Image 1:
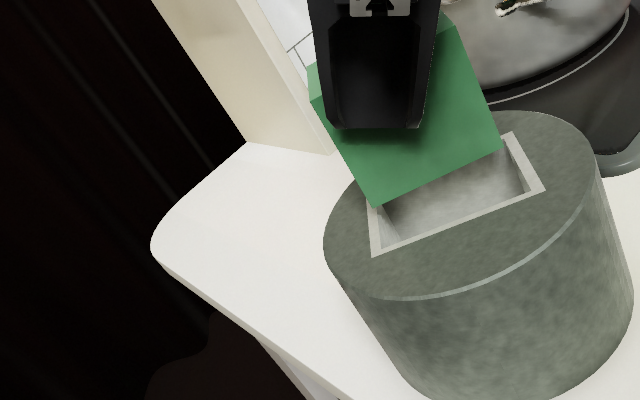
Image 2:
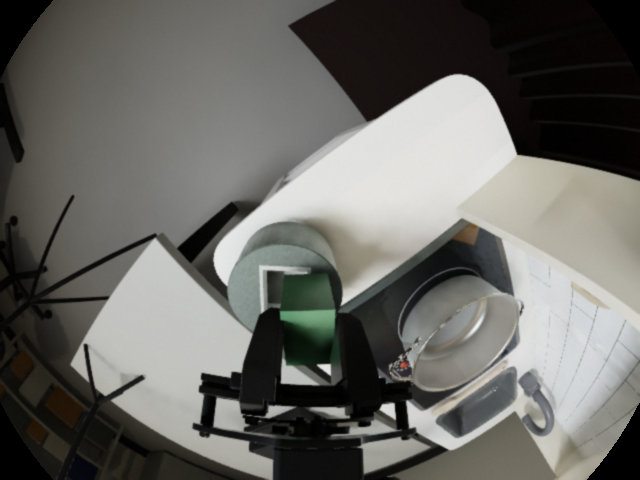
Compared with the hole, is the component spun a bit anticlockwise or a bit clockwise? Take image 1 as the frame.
anticlockwise

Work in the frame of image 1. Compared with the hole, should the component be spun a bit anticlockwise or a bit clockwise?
clockwise

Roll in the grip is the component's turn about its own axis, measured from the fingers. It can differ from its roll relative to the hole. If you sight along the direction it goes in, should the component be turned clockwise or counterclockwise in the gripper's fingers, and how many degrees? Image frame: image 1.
Clockwise, 7 degrees

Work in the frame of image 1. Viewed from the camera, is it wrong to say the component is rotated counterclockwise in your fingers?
No

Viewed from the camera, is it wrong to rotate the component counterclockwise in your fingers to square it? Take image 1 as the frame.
Yes

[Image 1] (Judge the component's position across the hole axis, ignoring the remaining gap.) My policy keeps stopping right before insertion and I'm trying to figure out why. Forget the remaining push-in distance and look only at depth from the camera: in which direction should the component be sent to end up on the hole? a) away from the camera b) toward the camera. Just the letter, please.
b
